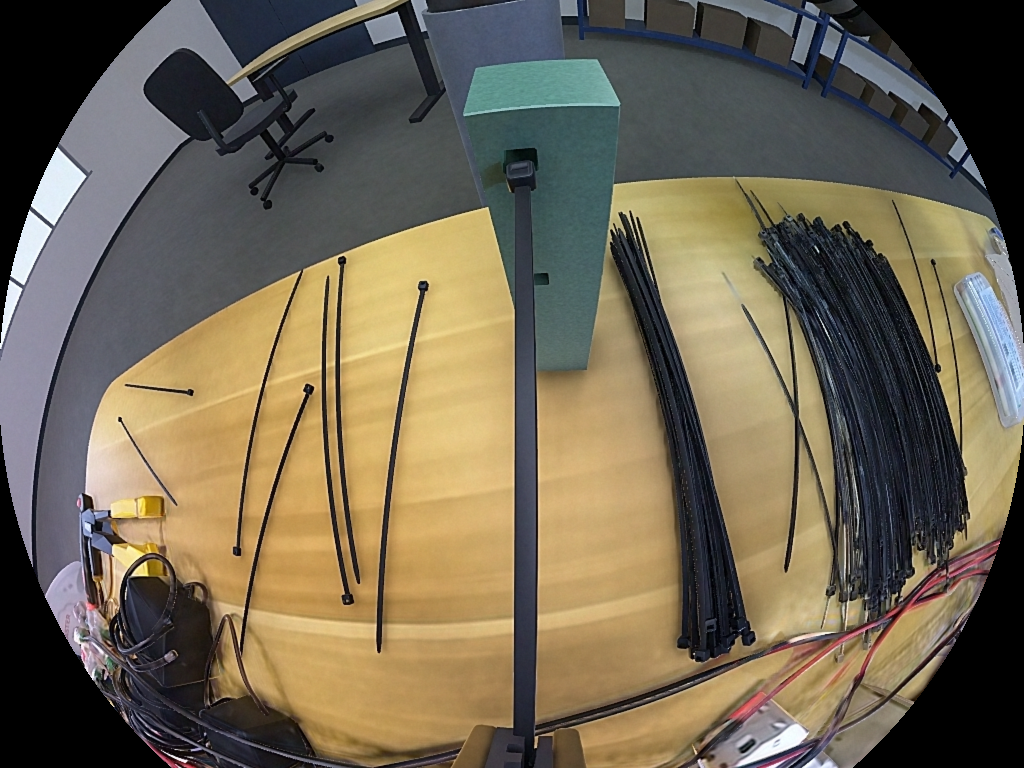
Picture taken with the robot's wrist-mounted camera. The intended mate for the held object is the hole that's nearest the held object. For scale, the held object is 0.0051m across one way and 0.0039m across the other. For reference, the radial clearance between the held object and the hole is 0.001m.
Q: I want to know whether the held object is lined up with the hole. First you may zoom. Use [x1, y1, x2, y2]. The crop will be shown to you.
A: [460, 110, 590, 240]
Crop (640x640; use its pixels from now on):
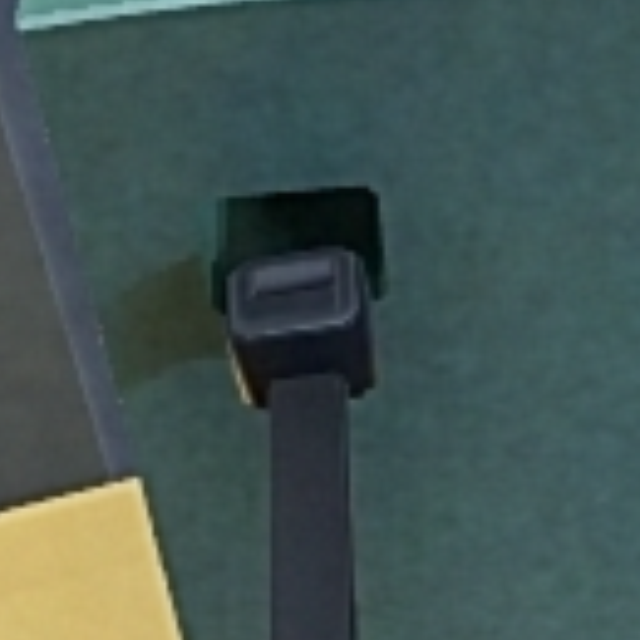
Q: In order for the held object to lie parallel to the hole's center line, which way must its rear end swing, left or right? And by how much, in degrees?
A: 1° left
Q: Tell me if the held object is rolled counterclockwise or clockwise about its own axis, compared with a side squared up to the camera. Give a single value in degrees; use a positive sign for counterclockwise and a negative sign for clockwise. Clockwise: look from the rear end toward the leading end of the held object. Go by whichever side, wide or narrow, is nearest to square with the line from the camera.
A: 11
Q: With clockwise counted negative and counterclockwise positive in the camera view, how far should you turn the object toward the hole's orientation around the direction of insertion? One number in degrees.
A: -5°
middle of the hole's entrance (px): x=292, y=251
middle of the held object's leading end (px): x=302, y=286
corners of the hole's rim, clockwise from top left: x=190, y=201, x=376, y=184, x=389, y=300, x=213, y=315
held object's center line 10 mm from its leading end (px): x=305, y=453
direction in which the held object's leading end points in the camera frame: [0.00, -0.95, 0.31]
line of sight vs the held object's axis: 37°
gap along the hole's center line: 2 mm
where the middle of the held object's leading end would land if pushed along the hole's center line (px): x=301, y=251
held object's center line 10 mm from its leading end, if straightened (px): x=302, y=451
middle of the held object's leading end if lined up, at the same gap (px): x=292, y=286
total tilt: 1°
